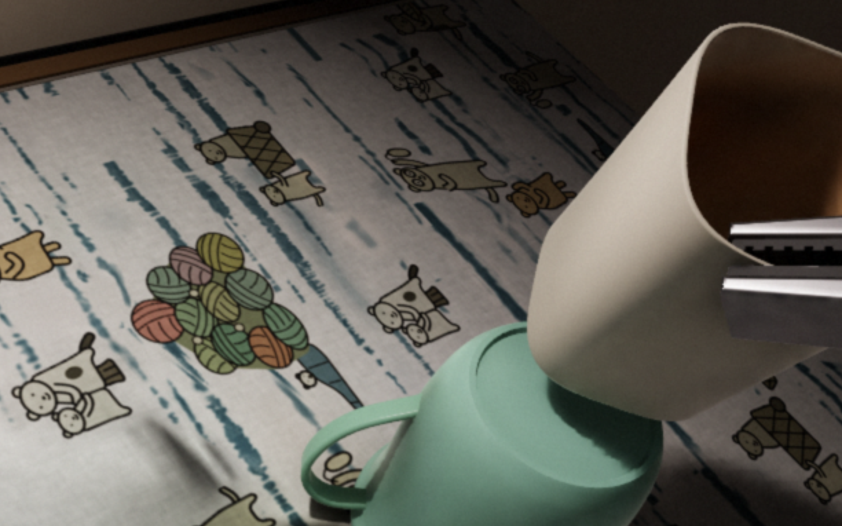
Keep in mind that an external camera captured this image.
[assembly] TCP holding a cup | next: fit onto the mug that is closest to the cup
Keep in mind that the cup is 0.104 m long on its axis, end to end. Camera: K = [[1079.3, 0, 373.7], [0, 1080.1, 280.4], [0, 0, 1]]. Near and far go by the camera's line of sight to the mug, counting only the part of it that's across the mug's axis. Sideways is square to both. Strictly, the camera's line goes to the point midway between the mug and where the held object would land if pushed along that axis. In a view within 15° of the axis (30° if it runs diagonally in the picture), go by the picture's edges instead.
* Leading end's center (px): (624, 316)
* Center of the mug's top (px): (567, 400)
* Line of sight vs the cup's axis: 35°
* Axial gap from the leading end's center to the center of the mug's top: 22.1 mm
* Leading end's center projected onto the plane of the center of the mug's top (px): (593, 356)
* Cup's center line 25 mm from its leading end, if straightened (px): (663, 266)
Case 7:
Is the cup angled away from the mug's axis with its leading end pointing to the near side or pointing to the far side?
Far side
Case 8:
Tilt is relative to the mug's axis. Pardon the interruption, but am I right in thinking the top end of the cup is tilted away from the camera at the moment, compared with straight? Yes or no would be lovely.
No
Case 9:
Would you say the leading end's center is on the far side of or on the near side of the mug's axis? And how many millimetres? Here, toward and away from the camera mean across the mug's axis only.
24.4 mm to the far side
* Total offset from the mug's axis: 24.5 mm
